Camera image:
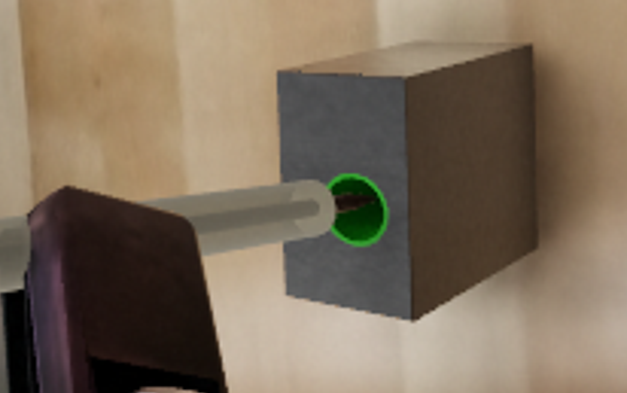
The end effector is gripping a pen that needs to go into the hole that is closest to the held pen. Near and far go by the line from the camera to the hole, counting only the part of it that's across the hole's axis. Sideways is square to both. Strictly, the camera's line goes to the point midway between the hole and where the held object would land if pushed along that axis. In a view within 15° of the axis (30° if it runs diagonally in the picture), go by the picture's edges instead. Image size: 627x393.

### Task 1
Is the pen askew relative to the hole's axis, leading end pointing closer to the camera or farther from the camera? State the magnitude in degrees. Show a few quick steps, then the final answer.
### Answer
If it were straight, the pen would be seen about 32° from end-on
It's seen about 34° from end-on
Its back end leans 34 - 32 = 2° farther from the camera, so its leading end points closer to the camera
Final answer: Closer, 2°
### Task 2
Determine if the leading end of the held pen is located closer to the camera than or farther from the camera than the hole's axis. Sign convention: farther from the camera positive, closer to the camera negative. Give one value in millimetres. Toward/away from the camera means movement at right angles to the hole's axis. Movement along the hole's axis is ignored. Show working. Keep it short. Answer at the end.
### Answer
Leading end at [374, 198], hole at [354, 209]
Gap along the axis ≈ 0.6 mm
Pushed straight in, it lands at [376, 197]
Its miss has a component of 24.5 px closer to the camera
Scale that way ≈ 5.43 px/mm
Offset = 24.5 / 5.43 = 4.5 mm
Final answer: -4.5
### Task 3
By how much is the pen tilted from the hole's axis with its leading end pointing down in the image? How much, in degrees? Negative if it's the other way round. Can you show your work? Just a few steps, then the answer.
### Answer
Leading end at [374, 198]
50 mm back along its center line: [151, 231]
If it were straight, that would be at [176, 278]
The difference has a component of 53.3 px up in the image
At about 8.13 px/mm, that's 53.3 / 8.13 = 6.6 mm
Its back end leans asin(6.6 / 50) = 8° that way, so its leading end points down in the image
Final answer: 8
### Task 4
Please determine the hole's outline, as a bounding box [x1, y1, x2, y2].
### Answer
[326, 177, 384, 241]
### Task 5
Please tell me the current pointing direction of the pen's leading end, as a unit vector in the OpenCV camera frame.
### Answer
[0.74, 0.02, 0.68]
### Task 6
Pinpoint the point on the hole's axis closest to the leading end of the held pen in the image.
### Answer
[352, 210]
